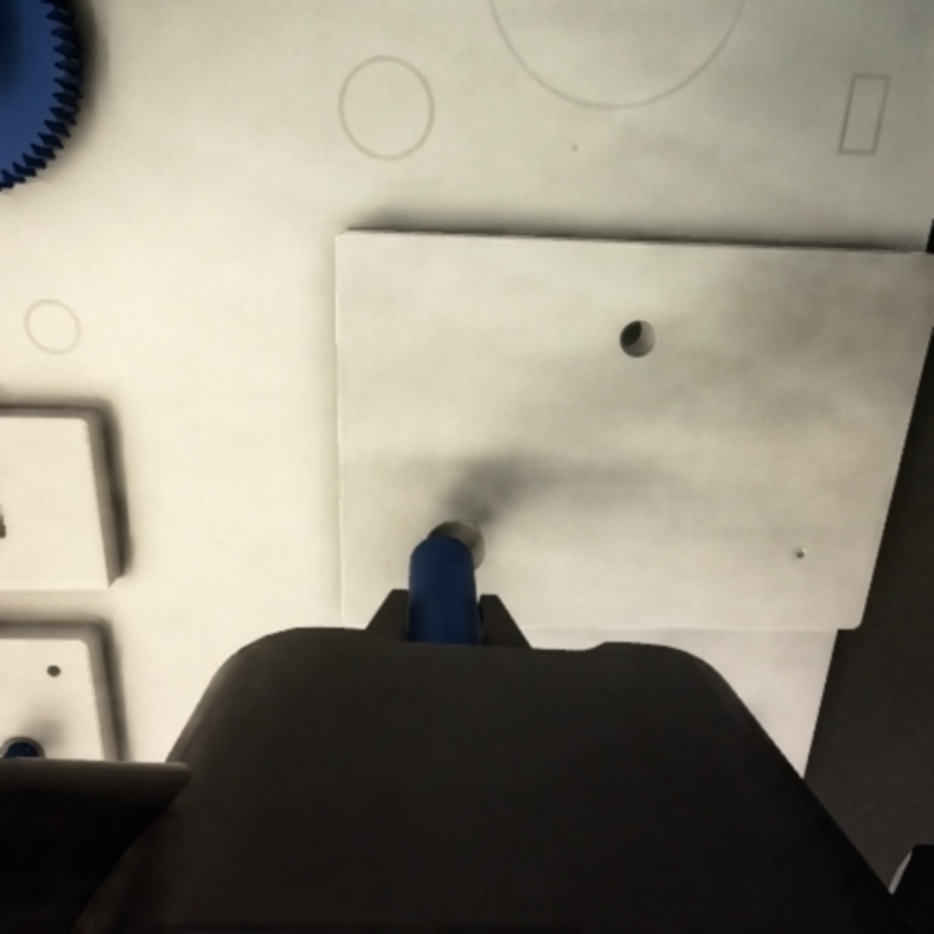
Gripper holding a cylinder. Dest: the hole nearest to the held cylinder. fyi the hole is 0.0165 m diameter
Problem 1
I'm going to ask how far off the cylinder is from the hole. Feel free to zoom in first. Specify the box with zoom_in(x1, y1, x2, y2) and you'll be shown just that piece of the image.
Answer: zoom_in(330, 420, 560, 650)
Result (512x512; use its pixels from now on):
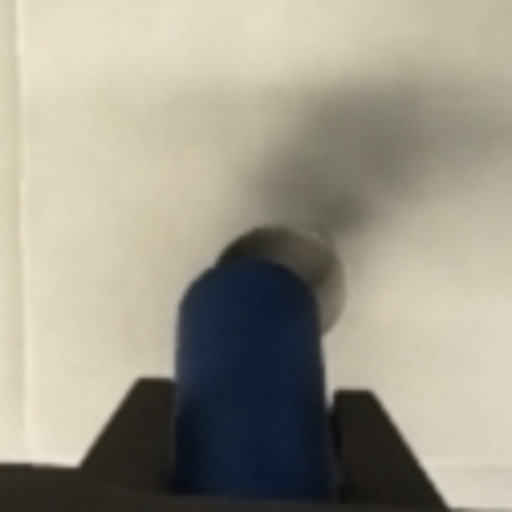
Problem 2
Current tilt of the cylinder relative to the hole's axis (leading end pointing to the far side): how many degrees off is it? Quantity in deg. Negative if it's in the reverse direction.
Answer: -6
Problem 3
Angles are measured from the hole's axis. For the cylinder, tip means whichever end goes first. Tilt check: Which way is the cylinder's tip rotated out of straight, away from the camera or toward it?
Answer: The tip is rotated 6° toward the camera.
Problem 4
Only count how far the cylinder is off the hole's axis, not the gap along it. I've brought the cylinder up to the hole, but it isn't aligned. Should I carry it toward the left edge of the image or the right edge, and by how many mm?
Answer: The right edge, 4 mm
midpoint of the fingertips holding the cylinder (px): (238, 419)
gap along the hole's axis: 11 mm
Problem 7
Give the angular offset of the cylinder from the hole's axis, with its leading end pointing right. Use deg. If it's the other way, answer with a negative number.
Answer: 0
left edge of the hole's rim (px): (209, 293)
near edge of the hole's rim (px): (275, 225)
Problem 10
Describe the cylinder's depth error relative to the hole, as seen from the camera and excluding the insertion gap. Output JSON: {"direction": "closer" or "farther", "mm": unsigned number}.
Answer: {"direction": "closer", "mm": 2}
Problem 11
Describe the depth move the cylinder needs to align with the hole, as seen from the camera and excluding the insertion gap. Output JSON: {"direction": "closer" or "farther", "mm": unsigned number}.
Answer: {"direction": "farther", "mm": 2}
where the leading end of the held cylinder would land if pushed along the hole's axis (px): (246, 276)
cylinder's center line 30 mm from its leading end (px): (252, 483)
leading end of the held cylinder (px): (248, 317)
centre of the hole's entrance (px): (278, 289)
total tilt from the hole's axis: 6°
